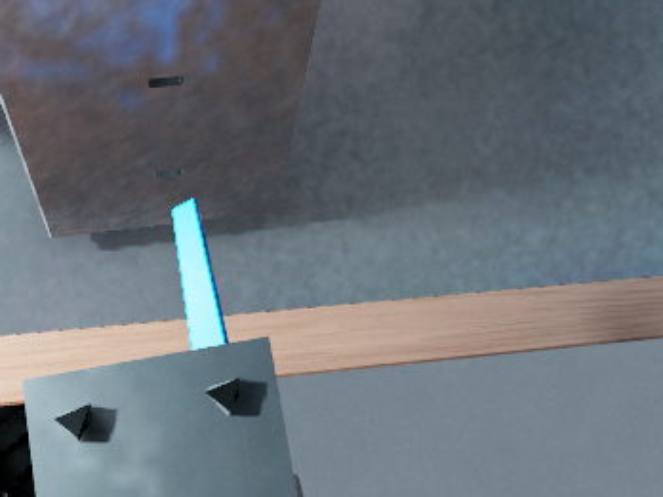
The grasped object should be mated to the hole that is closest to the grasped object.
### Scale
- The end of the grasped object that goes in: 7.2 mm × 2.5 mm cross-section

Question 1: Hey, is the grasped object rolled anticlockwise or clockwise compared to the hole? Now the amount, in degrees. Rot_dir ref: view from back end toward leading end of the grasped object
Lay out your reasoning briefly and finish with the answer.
Across its leading end, its midline runs from (172, 206) to (196, 198)
Matched to the hole, that would run from (171, 204) to (197, 200)
So it's rolled about 26° anticlockwise
So: anticlockwise, 26°

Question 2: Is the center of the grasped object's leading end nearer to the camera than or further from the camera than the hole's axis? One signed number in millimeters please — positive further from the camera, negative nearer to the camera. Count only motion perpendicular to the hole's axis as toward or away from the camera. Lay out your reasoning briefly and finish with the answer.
Leading end at (184, 202), hole at (165, 82)
Gap along the axis ≈ 29.7 mm
Pushed straight in, it lands at (166, 91)
Its miss has a component of 9.1 px further from the camera
Scale that way ≈ 2.45 px/mm
Offset = 9.1 / 2.45 = 3.7 mm
So: +3.7

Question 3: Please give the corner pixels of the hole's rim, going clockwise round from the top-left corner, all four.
(147, 79), (183, 75), (183, 84), (148, 88)

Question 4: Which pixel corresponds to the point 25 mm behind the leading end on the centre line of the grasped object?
(203, 306)

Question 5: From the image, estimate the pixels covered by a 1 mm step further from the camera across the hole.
2.5

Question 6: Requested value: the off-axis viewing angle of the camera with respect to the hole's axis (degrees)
56°
